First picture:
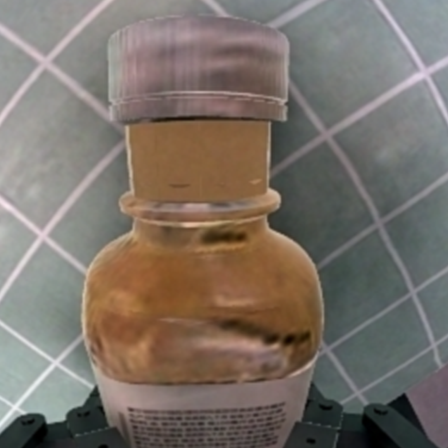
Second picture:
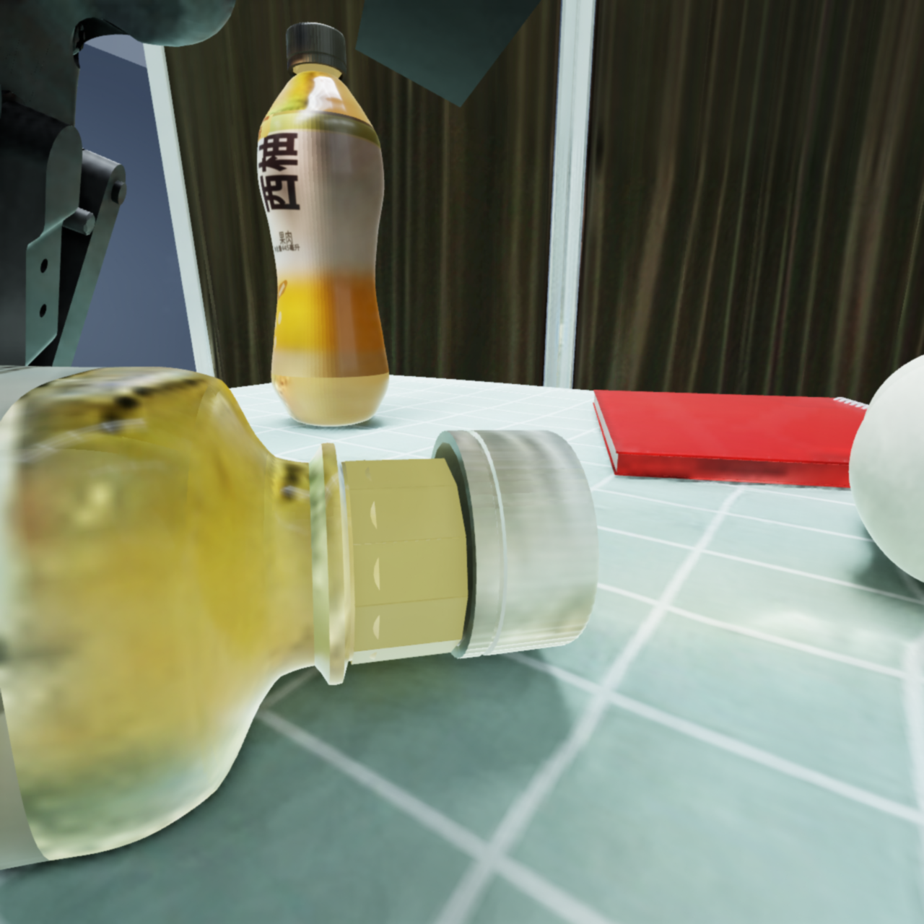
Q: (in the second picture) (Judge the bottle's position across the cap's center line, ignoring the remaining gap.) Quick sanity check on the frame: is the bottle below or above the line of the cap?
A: Below
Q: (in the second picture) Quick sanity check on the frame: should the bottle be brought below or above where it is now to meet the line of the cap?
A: Above
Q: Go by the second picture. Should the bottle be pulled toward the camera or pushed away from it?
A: pulled
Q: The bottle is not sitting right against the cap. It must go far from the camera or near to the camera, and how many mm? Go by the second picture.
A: Near to the camera, by 0.8 mm.
